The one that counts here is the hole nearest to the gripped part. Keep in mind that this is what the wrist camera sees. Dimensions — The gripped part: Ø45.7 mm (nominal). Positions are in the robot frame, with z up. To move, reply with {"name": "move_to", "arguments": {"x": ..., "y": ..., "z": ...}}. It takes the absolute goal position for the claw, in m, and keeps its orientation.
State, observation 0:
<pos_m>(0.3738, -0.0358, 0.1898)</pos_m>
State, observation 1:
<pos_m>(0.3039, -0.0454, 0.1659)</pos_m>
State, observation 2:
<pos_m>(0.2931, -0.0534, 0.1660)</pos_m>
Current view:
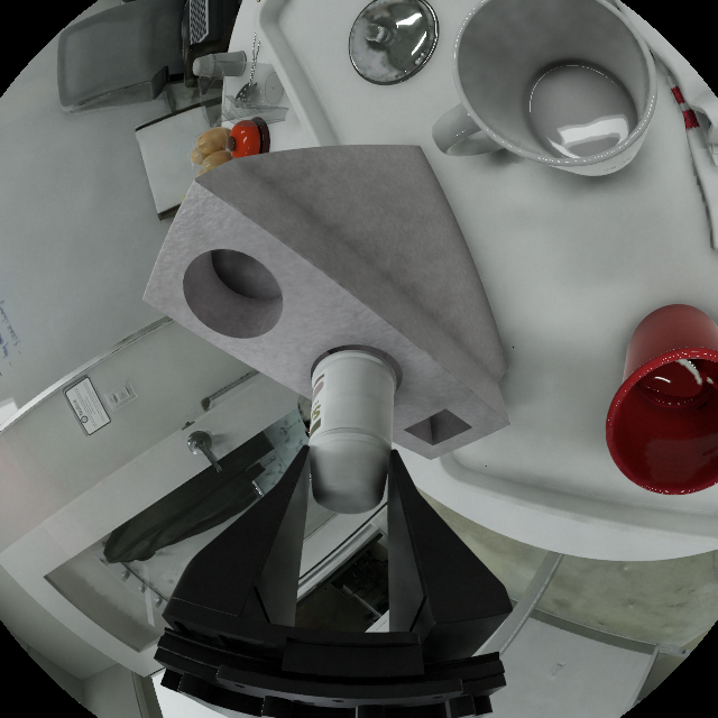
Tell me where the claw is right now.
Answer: (0.2931, -0.0534, 0.1660)
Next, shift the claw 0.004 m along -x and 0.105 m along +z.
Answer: {"name": "move_to", "arguments": {"x": 0.2891, "y": -0.0534, "z": 0.2710}}
